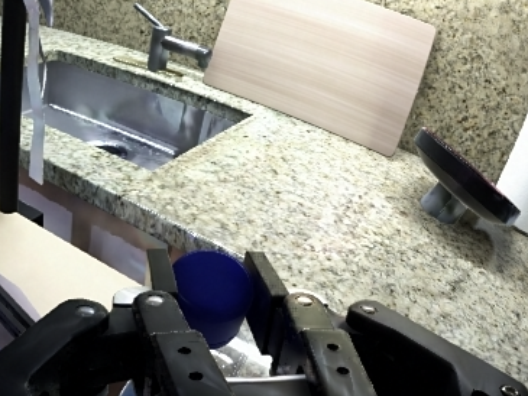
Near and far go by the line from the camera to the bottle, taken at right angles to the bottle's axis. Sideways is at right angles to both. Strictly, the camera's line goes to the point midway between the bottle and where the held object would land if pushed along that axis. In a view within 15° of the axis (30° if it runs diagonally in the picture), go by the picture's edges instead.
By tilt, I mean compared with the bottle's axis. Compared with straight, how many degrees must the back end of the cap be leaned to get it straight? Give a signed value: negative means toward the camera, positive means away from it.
+12°
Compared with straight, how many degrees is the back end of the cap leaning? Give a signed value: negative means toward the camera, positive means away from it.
-12°
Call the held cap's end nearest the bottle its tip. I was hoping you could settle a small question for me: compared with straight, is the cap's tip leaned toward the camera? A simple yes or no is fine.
No
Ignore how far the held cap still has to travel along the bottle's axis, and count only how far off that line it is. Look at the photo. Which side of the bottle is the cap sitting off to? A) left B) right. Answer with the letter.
A
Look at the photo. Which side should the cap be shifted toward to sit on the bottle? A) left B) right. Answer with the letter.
B
